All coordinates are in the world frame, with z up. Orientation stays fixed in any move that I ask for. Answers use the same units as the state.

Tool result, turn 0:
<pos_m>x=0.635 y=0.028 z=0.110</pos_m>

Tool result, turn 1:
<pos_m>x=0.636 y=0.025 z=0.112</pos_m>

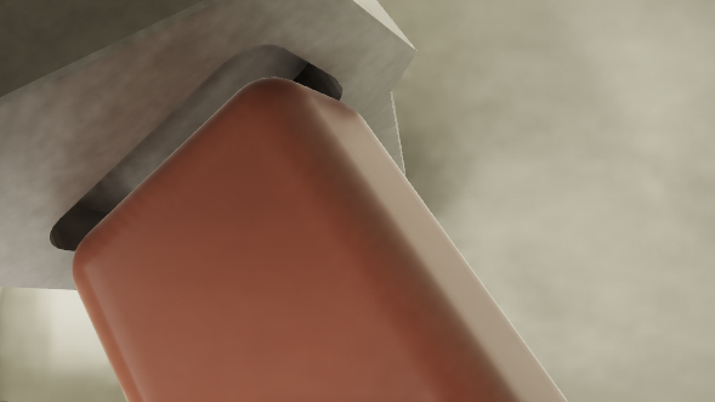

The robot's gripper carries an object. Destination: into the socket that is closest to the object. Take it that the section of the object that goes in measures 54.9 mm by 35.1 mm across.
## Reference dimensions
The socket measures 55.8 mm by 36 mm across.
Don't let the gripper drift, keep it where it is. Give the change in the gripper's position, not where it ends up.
x=0.000 y=0.000 z=0.000
